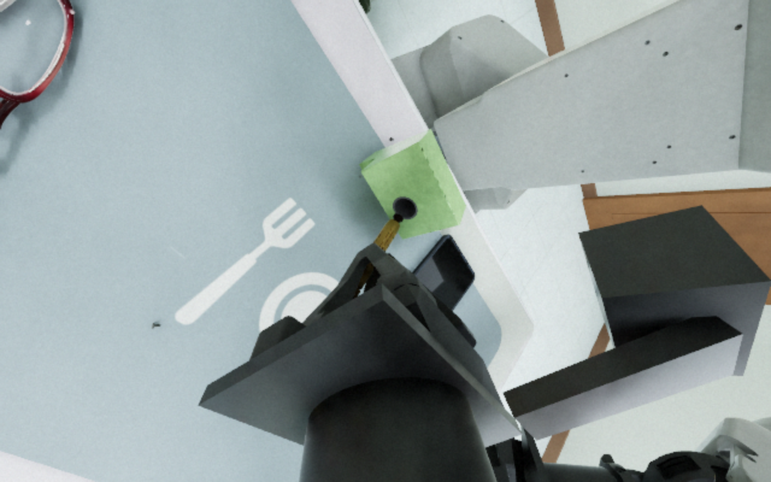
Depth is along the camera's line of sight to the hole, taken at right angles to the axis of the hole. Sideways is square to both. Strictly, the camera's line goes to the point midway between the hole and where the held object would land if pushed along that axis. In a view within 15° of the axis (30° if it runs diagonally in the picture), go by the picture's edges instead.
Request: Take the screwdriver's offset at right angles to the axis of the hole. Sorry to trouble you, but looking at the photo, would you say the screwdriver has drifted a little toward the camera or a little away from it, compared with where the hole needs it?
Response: away

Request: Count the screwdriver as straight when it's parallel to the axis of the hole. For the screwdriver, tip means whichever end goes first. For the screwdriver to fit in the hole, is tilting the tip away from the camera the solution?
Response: Yes
